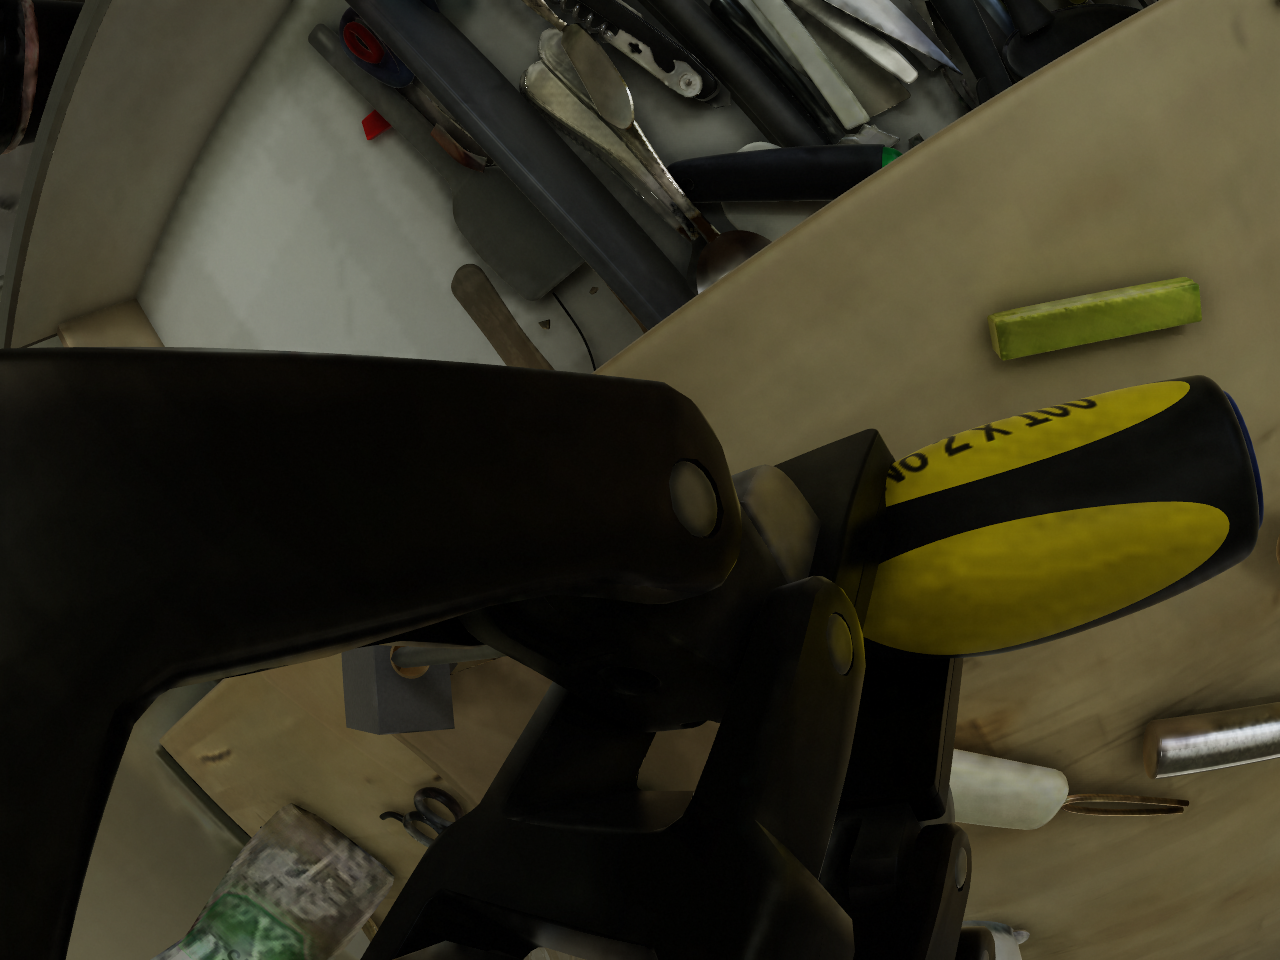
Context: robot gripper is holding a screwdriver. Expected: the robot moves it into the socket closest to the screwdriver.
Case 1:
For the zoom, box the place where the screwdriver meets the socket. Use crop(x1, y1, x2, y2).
crop(330, 590, 450, 710)
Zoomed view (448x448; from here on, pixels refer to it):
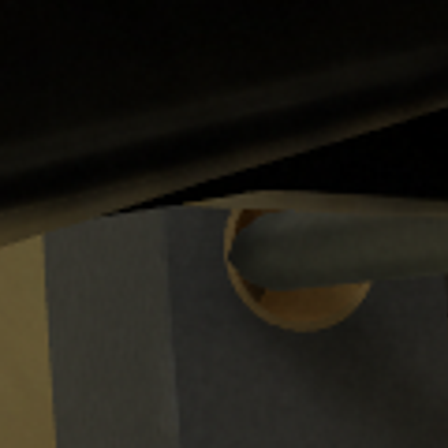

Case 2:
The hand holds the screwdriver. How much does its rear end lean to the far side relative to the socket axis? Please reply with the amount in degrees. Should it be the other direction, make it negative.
6

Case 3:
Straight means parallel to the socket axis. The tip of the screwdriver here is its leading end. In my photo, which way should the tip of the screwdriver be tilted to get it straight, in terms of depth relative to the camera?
Away from the camera

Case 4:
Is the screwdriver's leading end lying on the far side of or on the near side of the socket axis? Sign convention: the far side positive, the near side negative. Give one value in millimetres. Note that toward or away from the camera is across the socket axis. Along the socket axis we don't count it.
-6.5

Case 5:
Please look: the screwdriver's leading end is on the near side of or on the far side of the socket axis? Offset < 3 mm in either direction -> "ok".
Near side
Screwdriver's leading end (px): (236, 257)
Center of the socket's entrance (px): (301, 249)
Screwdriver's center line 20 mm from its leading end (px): (352, 241)
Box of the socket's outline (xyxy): [232, 176, 368, 322]
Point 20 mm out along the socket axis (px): (398, 238)
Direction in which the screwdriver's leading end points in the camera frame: [-0.73, 0.28, 0.62]
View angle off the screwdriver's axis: 26°
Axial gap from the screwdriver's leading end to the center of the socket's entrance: 1.6 mm
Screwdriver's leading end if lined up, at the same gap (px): (308, 248)
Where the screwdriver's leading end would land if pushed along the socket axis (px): (229, 257)
